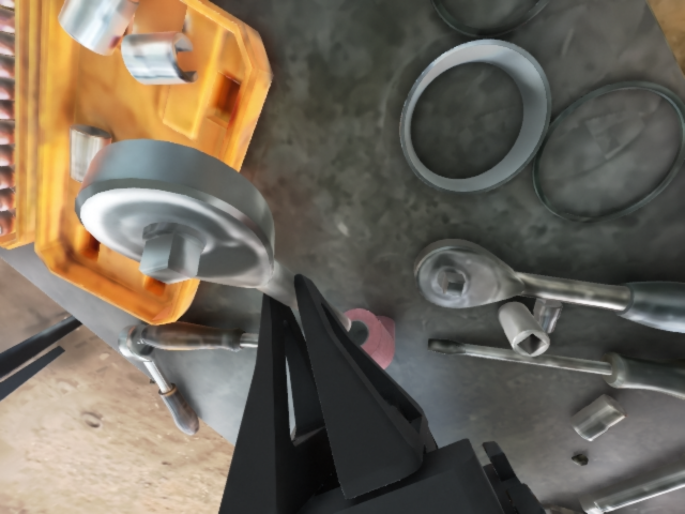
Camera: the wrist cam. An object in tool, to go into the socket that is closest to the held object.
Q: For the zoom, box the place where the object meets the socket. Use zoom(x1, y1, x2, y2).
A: zoom(290, 270, 400, 380)
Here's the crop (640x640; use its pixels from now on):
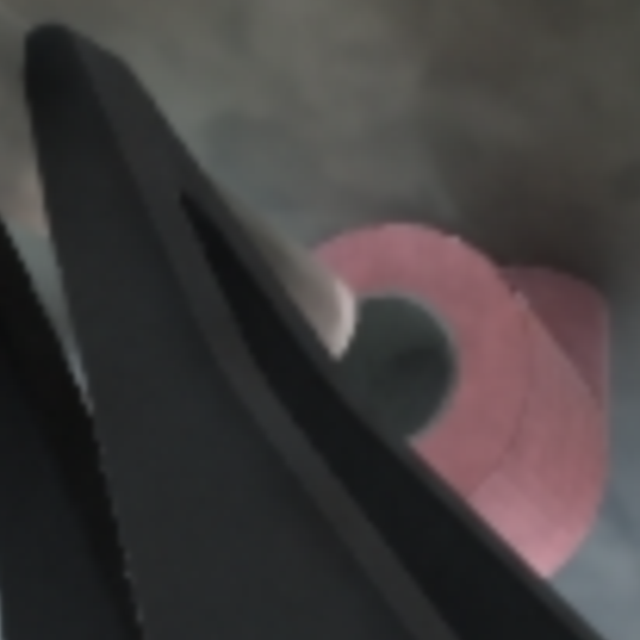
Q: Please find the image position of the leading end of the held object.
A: [306, 320]
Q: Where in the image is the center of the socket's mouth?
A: [378, 370]
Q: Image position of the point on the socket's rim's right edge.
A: [452, 361]
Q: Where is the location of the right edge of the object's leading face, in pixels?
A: [359, 314]
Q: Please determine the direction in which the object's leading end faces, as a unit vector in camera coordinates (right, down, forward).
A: [0.33, 0.41, 0.85]
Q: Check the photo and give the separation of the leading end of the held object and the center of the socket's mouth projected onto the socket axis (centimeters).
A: 1.44
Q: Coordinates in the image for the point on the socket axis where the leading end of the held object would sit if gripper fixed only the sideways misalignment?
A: [337, 331]
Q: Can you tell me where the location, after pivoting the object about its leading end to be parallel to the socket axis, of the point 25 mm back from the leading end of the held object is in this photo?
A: [219, 240]
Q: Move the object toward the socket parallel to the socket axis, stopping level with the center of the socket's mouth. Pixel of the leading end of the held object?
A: [349, 360]
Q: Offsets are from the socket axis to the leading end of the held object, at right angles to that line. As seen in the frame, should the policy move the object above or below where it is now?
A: Below
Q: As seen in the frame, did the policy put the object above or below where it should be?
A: Above
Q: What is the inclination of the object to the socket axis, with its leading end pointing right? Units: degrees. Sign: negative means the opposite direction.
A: -2
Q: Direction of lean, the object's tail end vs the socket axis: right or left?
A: right
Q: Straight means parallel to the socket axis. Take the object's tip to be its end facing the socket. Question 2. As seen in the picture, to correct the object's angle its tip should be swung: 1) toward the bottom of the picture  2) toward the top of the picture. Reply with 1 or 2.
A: 1
